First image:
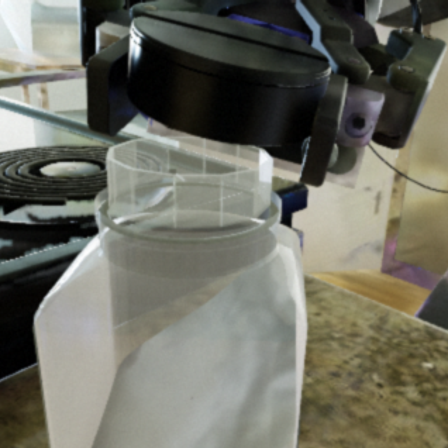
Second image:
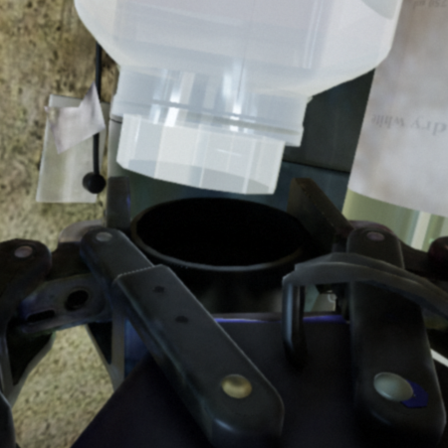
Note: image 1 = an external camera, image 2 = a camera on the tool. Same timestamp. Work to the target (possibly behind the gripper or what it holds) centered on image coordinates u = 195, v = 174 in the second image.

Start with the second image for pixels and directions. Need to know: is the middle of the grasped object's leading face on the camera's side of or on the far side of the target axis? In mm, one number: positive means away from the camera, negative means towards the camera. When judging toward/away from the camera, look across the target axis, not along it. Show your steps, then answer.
Leading end at (218, 227), target at (195, 174)
Gap along the axis ≈ 14.7 mm
Pushed straight on, it lands at (227, 180)
Its miss has a component of 0.2 px towards the camera
Scale that way ≈ 0.43 px/mm
Offset = 0.2 / 0.43 = 0.5 mm
Final answer: -0.5
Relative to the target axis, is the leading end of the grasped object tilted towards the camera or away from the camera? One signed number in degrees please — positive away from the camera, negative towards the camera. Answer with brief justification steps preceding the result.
Leading end at (218, 227)
10 mm back along its center line: (216, 256)
If it were straight, that would be at (212, 258)
The difference has a component of 1.7 px away from the camera
At about 0.92 px/mm, that's 1.7 / 0.92 = 1.8 mm
Its rear end leans asin(1.8 / 10) = 10° that way, so its leading end points towards the camera
Final answer: -10
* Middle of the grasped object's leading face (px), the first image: (225, 106)
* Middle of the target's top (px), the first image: (191, 153)
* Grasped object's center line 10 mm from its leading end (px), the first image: (230, 72)
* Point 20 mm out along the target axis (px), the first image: (191, 85)
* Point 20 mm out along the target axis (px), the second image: (184, 237)
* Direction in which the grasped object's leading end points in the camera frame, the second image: [0.00, -0.95, -0.31]
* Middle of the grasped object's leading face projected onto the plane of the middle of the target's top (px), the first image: (224, 154)
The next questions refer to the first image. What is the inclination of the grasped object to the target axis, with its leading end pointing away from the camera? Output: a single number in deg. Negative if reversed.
11
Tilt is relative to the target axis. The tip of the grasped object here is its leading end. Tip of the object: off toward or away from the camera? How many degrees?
Away, 11°
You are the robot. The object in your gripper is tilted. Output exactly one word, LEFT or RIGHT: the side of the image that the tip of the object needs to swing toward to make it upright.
RIGHT
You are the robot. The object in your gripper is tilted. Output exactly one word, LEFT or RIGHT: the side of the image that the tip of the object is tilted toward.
LEFT
